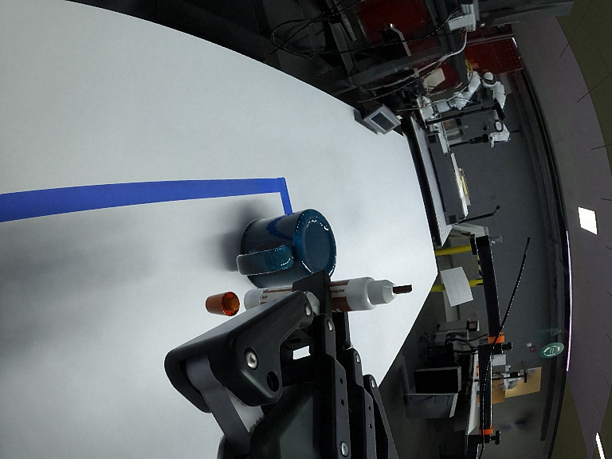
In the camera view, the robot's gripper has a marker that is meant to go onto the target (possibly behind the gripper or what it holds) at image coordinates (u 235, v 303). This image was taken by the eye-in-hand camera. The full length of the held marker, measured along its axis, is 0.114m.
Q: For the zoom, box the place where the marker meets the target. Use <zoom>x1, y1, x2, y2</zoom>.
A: <zoom>200, 250, 300, 350</zoom>
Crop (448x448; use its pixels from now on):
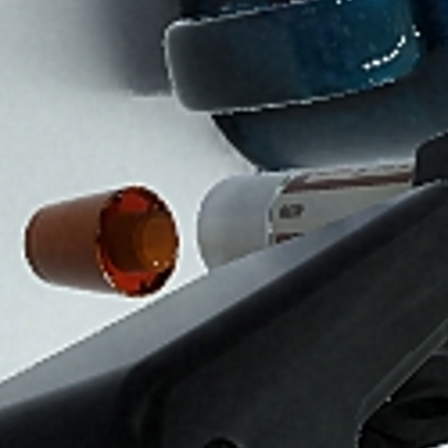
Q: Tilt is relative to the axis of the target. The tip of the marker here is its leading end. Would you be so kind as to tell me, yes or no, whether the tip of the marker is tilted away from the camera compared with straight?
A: Yes
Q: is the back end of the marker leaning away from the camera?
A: no
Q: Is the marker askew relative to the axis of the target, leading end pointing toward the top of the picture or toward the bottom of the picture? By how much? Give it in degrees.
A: 0 deg
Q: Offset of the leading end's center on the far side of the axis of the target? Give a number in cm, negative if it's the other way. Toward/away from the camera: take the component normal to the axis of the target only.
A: -0.04
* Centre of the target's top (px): (160, 241)
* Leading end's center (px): (240, 233)
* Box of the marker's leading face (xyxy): [195, 175, 282, 290]
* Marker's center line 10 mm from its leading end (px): (283, 230)
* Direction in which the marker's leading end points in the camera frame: [-0.77, 0.20, 0.61]
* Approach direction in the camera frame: [-0.82, 0.19, 0.53]
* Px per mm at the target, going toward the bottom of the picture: 6.1
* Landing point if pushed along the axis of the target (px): (158, 237)
